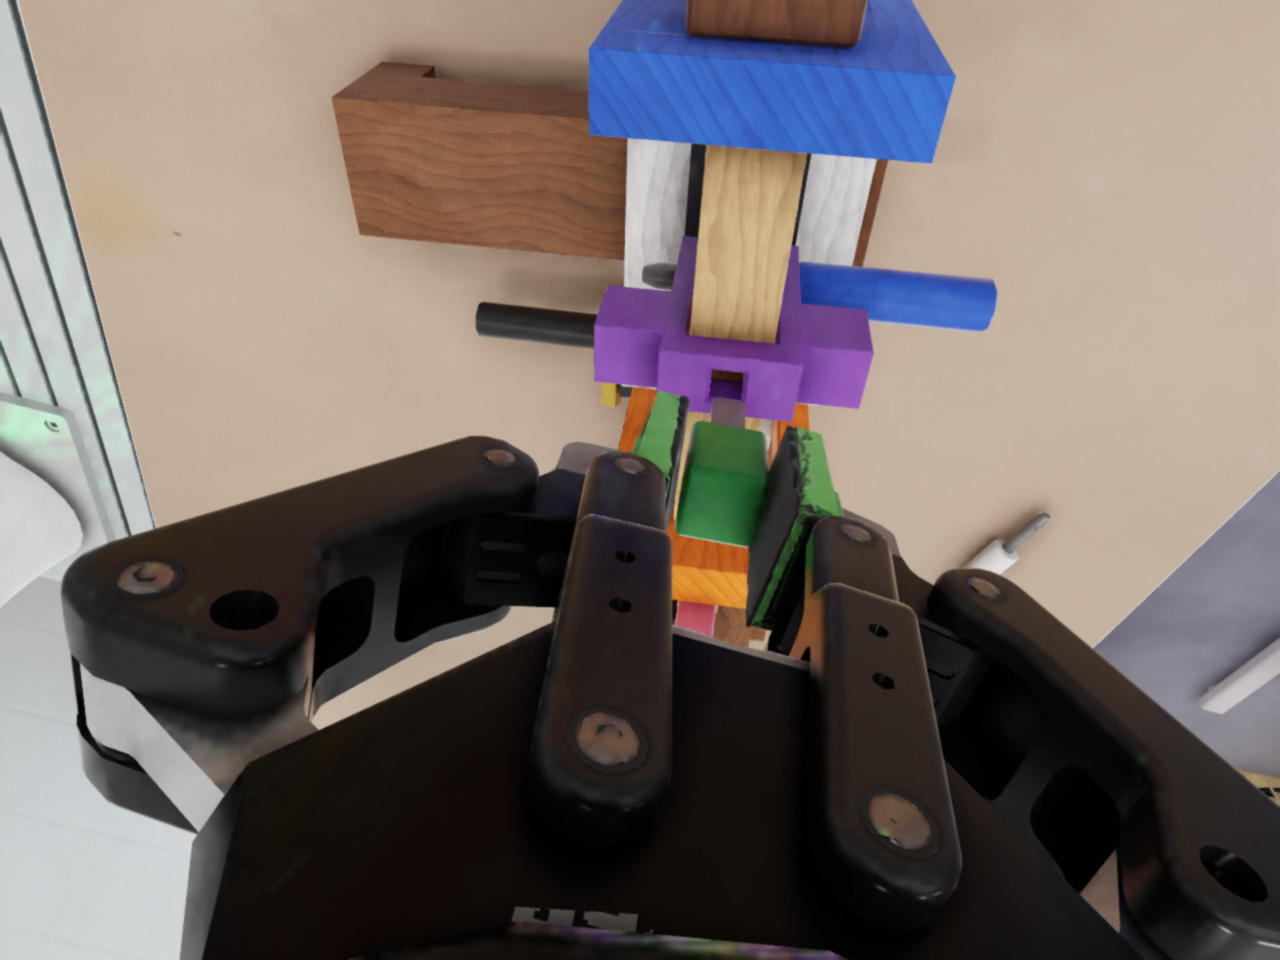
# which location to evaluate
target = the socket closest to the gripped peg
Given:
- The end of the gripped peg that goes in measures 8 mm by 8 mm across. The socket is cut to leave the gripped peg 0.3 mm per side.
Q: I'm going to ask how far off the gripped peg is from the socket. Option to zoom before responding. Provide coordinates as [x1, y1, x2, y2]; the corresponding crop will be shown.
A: [630, 330, 790, 490]
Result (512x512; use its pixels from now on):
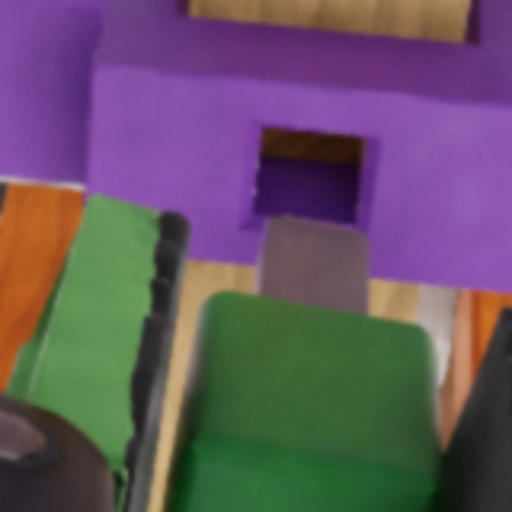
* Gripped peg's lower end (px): (309, 249)
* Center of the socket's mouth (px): (309, 183)
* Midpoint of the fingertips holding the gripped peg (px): (309, 404)
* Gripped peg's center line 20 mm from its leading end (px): (302, 356)
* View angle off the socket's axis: 34.4 deg
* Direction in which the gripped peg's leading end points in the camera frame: [0.12, -0.46, 0.88]

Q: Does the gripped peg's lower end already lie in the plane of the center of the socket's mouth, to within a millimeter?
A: No
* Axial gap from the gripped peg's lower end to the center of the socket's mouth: 8.3 mm
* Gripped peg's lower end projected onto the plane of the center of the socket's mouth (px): (314, 188)

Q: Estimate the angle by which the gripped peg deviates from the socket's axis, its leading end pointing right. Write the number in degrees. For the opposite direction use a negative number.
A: -0.5

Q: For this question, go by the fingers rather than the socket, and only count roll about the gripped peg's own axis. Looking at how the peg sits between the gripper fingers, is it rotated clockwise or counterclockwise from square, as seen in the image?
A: Counterclockwise

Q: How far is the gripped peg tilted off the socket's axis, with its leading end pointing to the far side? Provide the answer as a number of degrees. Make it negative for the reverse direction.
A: +13.8

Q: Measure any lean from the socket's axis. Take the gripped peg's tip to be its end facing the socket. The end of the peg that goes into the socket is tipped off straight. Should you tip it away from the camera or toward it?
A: toward

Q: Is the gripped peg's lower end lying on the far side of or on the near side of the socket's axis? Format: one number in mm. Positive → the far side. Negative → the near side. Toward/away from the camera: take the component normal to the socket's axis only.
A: +0.5

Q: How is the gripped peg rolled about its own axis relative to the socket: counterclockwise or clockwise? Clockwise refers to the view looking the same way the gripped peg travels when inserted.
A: Clockwise

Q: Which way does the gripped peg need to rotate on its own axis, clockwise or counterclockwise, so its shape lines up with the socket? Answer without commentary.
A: Counterclockwise

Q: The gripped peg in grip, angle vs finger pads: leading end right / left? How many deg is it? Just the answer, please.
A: Left, 0.2 deg
